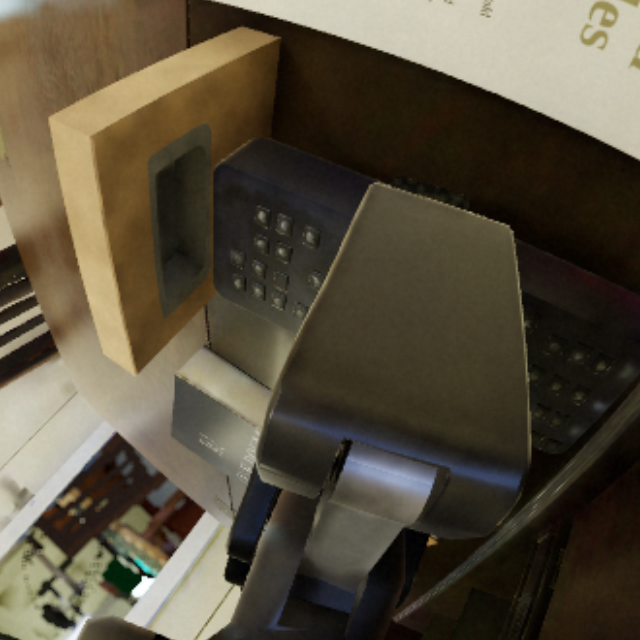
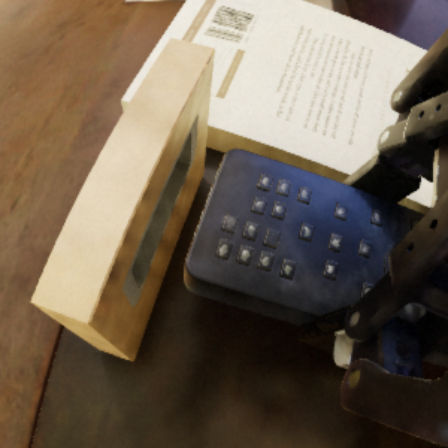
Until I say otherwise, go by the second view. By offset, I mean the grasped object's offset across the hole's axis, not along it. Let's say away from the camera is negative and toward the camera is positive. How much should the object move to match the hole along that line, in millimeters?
+10.8 mm
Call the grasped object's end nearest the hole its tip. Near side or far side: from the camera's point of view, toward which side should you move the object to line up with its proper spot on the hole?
Near side
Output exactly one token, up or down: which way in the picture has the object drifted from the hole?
up
